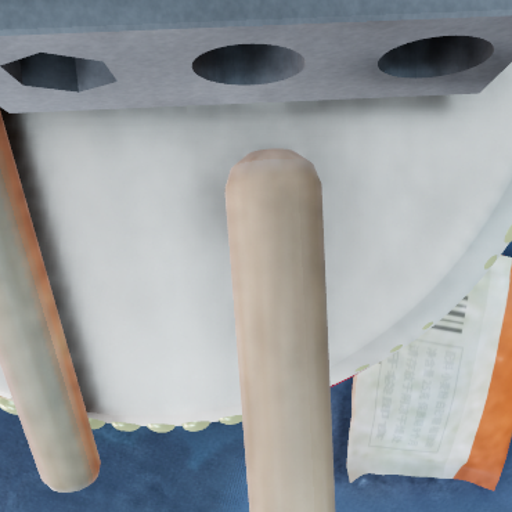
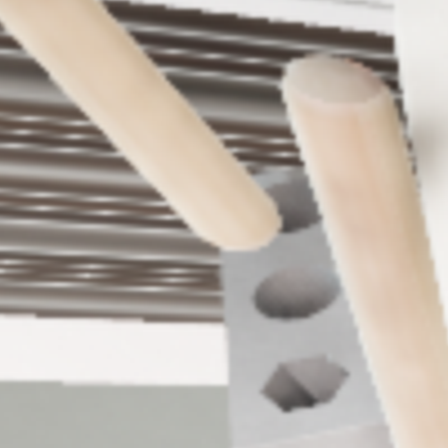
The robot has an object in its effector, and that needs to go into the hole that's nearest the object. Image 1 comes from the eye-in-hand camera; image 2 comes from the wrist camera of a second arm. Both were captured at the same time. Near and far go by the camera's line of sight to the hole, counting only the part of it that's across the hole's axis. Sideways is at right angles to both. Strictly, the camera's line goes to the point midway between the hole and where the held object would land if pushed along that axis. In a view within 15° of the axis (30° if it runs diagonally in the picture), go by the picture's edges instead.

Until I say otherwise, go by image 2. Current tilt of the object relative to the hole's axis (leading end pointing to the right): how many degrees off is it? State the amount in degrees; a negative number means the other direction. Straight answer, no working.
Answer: 0
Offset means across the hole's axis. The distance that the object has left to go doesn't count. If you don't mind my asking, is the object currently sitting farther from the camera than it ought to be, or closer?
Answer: farther
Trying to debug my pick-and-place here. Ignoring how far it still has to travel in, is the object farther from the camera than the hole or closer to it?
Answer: Farther
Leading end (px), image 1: x=271, y=154
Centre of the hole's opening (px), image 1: x=249, y=66
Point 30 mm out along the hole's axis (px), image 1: x=260, y=267
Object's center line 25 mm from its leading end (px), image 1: x=280, y=314
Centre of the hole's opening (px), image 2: x=297, y=292
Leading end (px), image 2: x=253, y=237
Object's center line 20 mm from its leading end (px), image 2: x=181, y=156
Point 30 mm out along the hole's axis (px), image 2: x=192, y=177
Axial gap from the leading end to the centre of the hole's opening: 12.8 mm
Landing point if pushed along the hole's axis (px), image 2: x=295, y=284
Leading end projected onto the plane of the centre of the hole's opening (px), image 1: x=266, y=65
